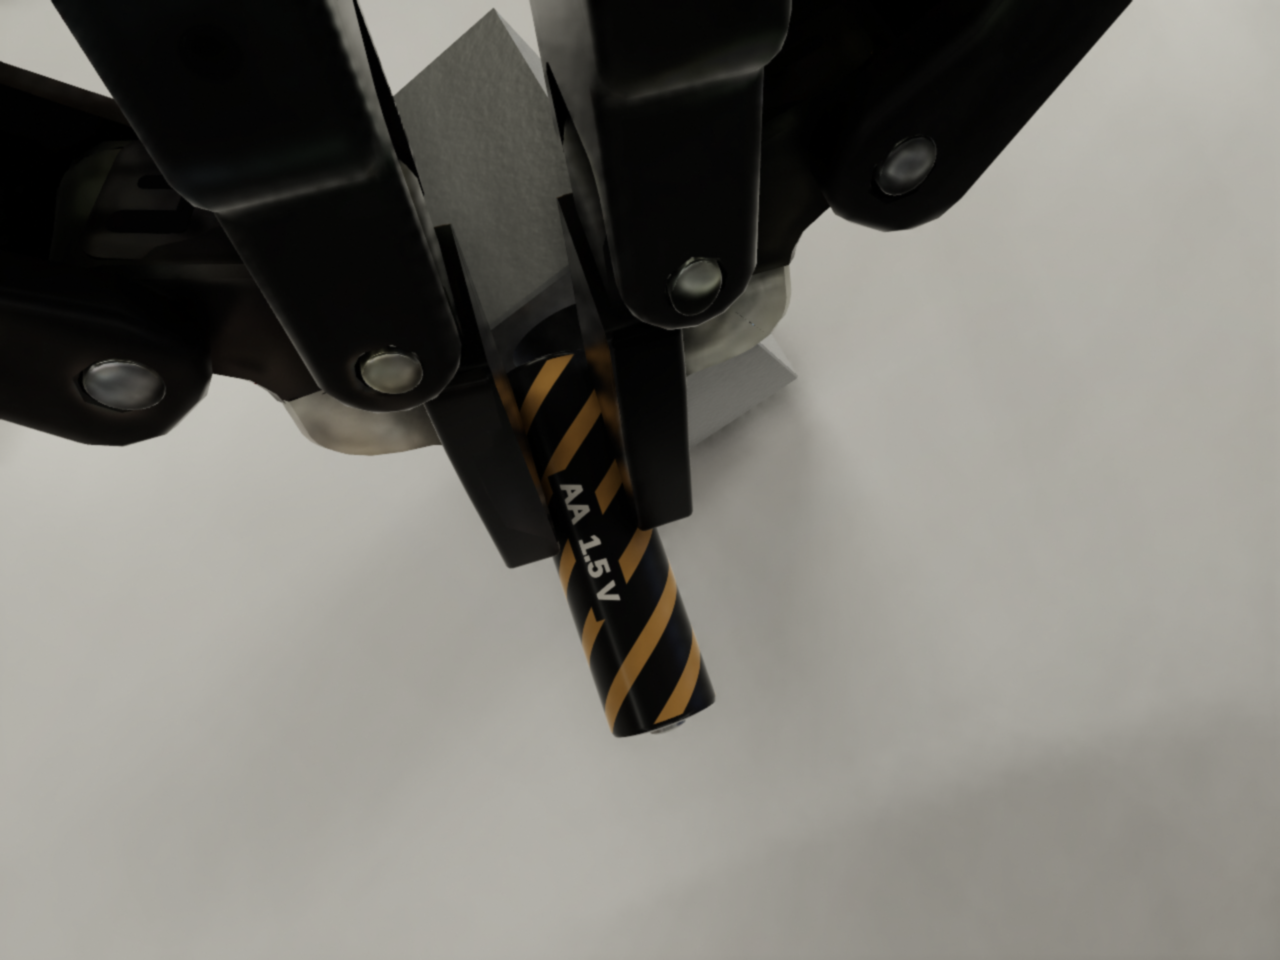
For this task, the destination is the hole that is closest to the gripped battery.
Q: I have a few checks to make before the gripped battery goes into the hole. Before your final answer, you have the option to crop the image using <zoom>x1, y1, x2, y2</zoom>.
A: <zoom>270, 170, 830, 730</zoom>
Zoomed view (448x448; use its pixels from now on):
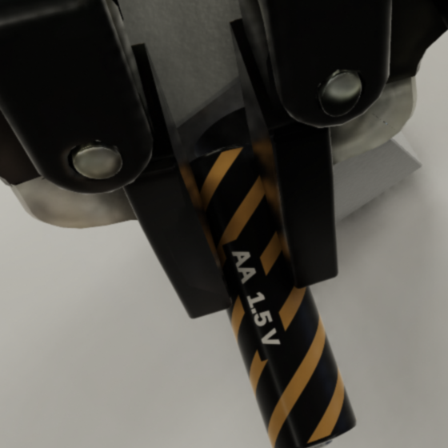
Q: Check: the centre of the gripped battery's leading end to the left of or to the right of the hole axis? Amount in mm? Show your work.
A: Leading end at (220, 159), hole at (237, 133)
Gap along the axis ≈ 3.1 mm
Pushed straight in, it lands at (212, 144)
Its miss has a component of 27.5 px to the left
Scale that way ≈ 5.89 px/mm
Offset = 27.5 / 5.89 = 4.7 mm
Answer: left, 4.7 mm
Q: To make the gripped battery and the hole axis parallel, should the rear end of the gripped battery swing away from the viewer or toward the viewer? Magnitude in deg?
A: toward, 8°
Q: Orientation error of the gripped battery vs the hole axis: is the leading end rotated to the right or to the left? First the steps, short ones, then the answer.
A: Leading end at (220, 159)
50 mm back along its center line: (319, 447)
If it were straight, that would be at (368, 428)
The difference has a component of 54.4 px to the left
At about 6.42 px/mm, that's 54.4 / 6.42 = 8.5 mm
Its rear end leans asin(8.5 / 50) = 10° that way, so its leading end points to the right
Answer: right
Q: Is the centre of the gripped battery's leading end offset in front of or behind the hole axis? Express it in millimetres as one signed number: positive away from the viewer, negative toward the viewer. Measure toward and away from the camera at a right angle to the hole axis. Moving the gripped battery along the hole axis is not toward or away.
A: -0.9
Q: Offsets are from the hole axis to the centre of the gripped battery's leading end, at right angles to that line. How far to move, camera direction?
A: 0.9 mm away from the camera.
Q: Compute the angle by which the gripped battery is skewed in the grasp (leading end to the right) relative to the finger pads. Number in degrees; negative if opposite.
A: -2
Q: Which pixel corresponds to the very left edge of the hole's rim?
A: (195, 156)
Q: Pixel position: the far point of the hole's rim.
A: (245, 149)
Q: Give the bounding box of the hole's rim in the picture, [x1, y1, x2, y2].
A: [194, 103, 279, 161]
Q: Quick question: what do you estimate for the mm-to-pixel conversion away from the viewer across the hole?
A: 2.4
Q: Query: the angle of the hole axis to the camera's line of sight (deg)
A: 66°
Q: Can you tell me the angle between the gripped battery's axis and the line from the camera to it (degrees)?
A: 75°
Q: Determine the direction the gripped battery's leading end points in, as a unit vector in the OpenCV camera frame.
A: [-0.33, -0.94, 0.11]
